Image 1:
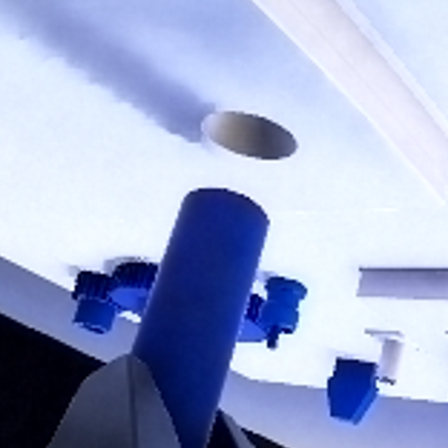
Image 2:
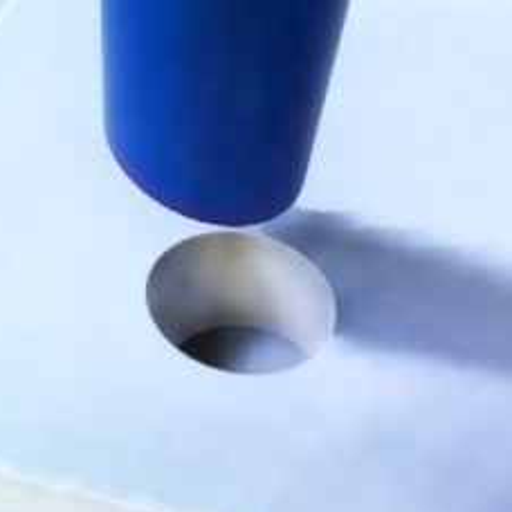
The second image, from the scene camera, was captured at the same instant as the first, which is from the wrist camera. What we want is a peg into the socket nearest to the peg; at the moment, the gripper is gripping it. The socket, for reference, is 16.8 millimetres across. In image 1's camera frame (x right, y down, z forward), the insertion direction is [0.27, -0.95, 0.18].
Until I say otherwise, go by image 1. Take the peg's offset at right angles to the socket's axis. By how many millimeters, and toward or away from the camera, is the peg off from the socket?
5.6 mm away from the camera.
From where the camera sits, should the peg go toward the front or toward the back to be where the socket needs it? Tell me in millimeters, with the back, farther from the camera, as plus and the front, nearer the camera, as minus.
-5.6 mm
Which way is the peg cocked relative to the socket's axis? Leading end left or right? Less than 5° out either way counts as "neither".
neither
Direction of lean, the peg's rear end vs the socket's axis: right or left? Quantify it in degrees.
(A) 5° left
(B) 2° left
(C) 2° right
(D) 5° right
B
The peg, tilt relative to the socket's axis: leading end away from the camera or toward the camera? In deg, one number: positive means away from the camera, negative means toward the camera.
11
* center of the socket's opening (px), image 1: (249, 137)
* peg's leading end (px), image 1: (226, 212)
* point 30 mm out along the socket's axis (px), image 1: (206, 298)
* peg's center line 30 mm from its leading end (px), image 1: (177, 366)
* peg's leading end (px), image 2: (208, 146)
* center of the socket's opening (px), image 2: (243, 300)
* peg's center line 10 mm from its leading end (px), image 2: (219, 53)
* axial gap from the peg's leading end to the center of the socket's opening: 12.6 mm
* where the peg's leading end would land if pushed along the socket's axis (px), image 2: (216, 255)
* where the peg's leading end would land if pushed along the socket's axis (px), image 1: (242, 149)
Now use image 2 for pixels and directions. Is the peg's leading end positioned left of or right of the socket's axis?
left
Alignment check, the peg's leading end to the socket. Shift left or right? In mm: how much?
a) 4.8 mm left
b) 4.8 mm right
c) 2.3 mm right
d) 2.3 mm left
c
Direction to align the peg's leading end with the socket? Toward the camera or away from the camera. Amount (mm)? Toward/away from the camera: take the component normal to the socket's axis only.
toward, 5.1 mm
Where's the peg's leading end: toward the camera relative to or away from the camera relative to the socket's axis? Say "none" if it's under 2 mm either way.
away
